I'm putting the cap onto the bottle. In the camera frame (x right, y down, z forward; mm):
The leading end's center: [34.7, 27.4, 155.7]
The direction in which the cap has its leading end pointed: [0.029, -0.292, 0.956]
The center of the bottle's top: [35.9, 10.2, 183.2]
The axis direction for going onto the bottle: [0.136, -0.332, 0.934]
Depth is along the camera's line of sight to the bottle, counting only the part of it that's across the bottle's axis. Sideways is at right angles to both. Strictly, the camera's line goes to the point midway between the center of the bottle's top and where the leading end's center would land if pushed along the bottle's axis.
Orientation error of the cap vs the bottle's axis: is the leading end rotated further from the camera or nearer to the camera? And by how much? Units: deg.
further, 1°

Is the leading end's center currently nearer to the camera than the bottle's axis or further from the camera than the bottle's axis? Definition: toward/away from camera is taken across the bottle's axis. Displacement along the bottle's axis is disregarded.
further

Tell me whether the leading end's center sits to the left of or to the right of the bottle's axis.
right

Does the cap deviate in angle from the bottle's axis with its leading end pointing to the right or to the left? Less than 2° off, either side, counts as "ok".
left
